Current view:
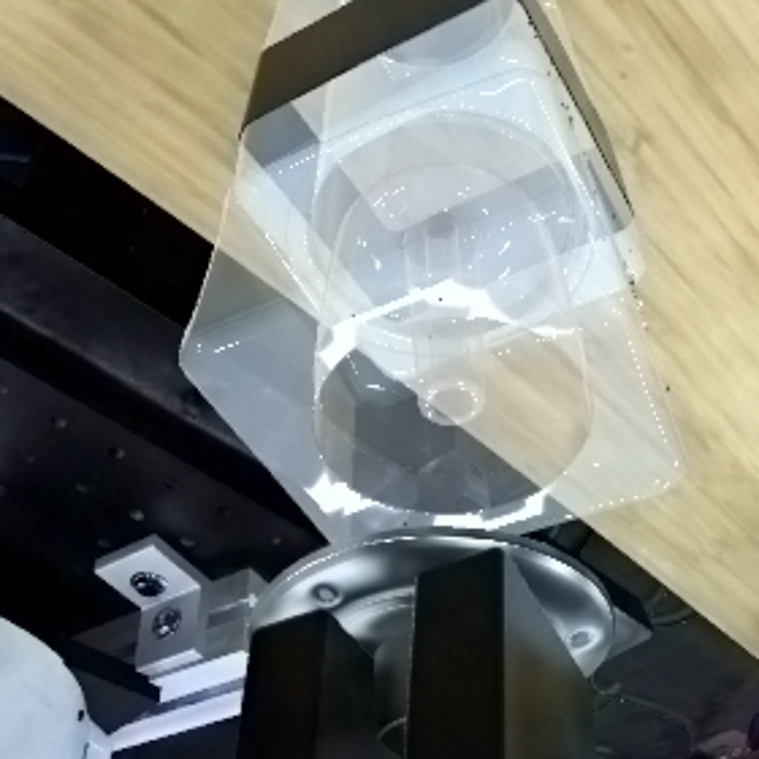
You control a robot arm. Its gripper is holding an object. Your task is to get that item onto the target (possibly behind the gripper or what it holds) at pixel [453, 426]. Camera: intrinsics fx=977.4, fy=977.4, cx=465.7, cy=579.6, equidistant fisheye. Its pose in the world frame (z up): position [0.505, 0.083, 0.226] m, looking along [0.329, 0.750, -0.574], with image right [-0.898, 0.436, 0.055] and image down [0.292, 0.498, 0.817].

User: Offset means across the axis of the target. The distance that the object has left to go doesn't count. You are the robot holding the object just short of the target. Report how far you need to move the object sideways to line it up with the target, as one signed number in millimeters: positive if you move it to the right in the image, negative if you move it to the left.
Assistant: +3.2 mm
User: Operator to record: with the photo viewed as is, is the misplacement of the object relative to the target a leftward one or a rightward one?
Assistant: Leftward
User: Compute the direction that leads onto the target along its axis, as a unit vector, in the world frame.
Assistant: [0.00, 0.00, -1.00]
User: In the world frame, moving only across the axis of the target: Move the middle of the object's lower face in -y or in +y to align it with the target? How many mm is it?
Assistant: +y, 7.1 mm
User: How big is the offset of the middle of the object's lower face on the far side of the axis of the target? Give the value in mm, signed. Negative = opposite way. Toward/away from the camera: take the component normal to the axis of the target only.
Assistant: -6.3
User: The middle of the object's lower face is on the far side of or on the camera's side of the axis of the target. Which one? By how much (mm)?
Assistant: camera's side, 6.3 mm
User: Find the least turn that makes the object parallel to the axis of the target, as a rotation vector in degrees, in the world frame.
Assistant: [0, 0, 0]
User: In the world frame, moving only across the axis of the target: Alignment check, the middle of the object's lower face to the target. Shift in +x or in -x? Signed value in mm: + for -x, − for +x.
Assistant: 0.2
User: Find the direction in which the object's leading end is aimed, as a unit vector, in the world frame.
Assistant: [0.00, 0.00, -1.00]
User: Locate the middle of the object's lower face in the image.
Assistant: [431, 638]
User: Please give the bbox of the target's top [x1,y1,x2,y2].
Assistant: [162, 194, 695, 585]
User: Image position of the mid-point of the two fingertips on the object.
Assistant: [432, 665]
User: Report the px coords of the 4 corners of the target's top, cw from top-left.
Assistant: [162, 356], [592, 194], [695, 491], [360, 585]
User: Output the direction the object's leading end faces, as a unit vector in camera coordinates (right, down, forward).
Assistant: [-0.06, -0.82, 0.58]
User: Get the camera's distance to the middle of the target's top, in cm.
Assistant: 10.9 cm
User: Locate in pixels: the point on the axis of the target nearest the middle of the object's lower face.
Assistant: [469, 672]
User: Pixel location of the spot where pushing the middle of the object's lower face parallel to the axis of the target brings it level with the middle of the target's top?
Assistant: [422, 386]
